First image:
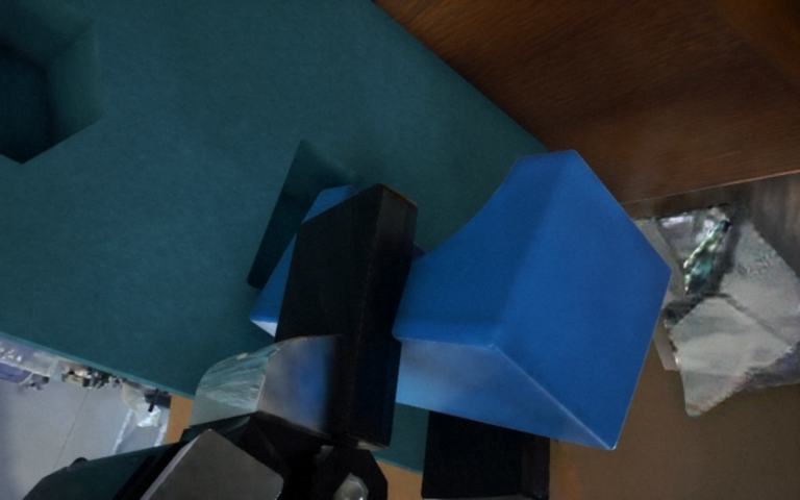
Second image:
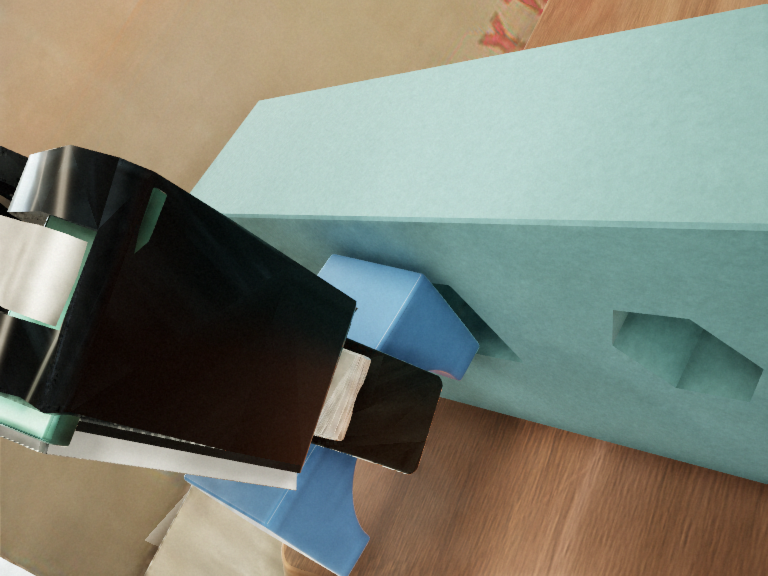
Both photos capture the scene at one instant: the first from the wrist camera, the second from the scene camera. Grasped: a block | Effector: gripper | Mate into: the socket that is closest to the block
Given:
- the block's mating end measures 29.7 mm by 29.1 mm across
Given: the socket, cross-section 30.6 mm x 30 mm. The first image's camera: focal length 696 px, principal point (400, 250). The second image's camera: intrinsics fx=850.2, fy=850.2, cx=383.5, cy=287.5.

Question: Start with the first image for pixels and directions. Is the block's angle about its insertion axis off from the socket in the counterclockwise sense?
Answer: No.

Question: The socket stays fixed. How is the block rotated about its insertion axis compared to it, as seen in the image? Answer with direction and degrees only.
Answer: clockwise 10 degrees

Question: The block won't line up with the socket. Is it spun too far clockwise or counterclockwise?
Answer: It's spun 10° too far clockwise.

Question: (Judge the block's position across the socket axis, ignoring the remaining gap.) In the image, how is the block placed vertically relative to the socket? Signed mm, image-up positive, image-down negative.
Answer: -10.1 mm

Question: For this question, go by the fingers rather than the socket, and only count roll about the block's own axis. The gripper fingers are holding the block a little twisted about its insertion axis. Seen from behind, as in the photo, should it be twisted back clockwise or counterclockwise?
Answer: Counterclockwise
